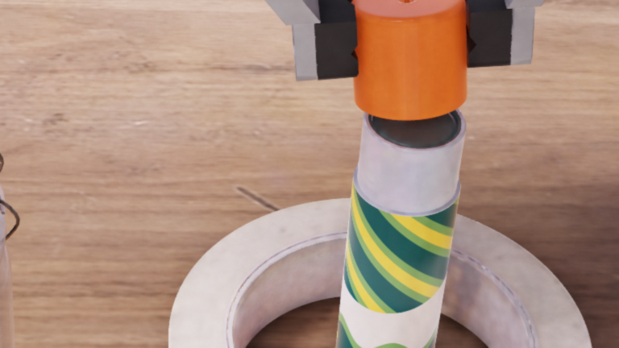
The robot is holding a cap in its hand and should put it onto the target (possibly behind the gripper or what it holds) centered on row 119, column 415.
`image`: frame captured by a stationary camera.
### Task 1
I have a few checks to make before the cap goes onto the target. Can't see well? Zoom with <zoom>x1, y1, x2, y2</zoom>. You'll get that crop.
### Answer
<zoom>320, 0, 550, 230</zoom>
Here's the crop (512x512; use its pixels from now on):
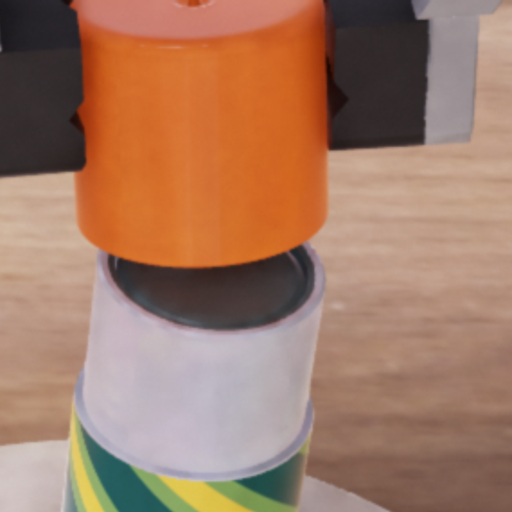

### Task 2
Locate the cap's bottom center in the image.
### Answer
[202, 213]

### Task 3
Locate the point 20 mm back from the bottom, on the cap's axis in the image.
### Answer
[195, 36]

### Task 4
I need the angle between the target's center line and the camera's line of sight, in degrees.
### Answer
53 degrees

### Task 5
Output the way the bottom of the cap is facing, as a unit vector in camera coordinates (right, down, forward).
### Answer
[0.07, 0.89, 0.46]

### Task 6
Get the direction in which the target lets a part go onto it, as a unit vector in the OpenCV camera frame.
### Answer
[-0.06, 0.77, 0.63]

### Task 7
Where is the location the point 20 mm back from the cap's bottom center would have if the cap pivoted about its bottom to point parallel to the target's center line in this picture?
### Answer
[222, 54]

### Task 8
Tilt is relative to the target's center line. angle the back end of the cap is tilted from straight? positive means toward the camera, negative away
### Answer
-11°

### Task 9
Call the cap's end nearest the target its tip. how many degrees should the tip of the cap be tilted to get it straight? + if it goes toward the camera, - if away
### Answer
-11°

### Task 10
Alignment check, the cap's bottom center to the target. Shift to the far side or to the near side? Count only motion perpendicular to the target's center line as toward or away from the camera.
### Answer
Near side

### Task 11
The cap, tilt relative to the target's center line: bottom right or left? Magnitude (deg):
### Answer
Right, 9 degrees

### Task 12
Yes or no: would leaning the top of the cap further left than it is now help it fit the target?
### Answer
no
